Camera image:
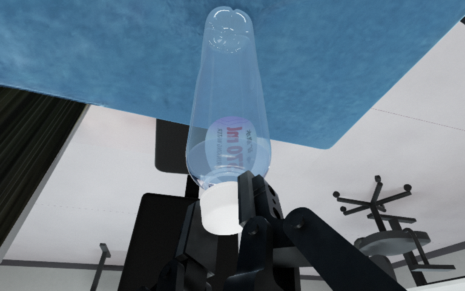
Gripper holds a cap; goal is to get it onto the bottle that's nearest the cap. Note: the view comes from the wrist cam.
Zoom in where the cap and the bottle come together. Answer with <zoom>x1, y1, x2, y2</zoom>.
<zoom>170, 140, 270, 240</zoom>
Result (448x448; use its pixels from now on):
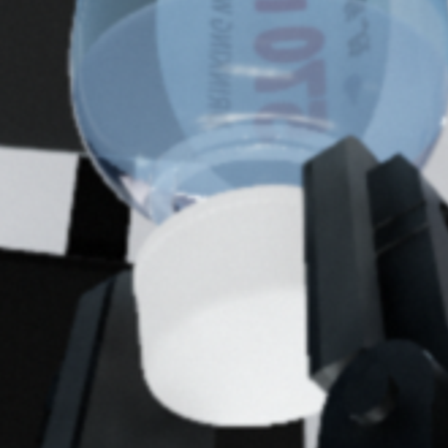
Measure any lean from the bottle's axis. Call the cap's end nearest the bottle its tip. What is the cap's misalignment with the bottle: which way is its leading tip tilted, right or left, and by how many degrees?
Left, 8 degrees
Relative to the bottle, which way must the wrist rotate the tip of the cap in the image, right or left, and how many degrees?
Right, 8 degrees
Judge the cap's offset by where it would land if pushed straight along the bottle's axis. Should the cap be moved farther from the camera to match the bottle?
Yes
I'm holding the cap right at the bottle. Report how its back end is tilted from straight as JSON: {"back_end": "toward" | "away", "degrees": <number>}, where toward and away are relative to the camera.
{"back_end": "toward", "degrees": 10}
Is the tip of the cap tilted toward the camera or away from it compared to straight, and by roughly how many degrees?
Away from the camera, 10°
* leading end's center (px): (254, 264)
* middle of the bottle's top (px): (260, 208)
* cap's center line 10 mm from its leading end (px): (265, 329)
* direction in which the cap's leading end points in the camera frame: [-0.16, -0.65, 0.75]
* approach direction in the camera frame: [-0.01, -0.77, 0.63]
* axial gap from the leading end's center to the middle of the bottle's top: 9.3 mm
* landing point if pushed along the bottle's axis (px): (254, 202)
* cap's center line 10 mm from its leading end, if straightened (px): (253, 337)
